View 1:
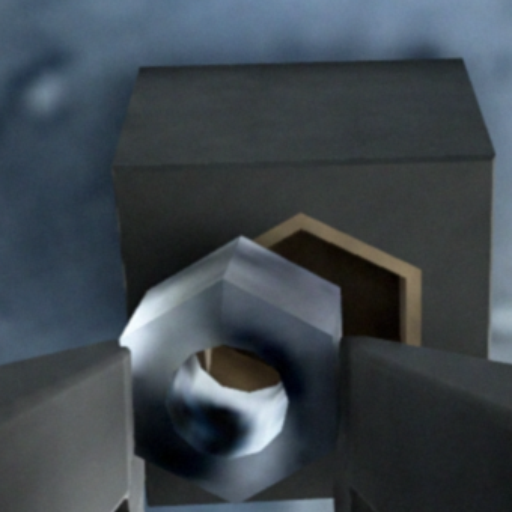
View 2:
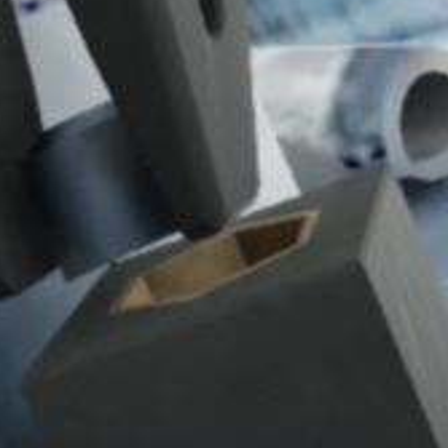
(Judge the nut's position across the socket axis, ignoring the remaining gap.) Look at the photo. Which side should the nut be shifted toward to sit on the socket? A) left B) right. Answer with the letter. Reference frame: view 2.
B
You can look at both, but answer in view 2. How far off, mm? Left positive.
4 mm
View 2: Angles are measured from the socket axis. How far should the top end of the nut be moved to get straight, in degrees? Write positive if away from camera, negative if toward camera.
-11°
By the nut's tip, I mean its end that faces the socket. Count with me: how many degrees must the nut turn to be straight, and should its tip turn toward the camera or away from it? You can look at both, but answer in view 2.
11 degrees, away from the camera.
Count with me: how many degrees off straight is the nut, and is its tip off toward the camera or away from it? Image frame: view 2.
11 degrees, toward the camera.
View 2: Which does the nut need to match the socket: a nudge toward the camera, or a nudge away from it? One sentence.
It needs a nudge toward the camera.
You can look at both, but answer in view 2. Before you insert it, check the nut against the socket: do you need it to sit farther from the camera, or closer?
Closer
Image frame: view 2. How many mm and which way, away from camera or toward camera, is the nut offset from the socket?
2 mm away from the camera.
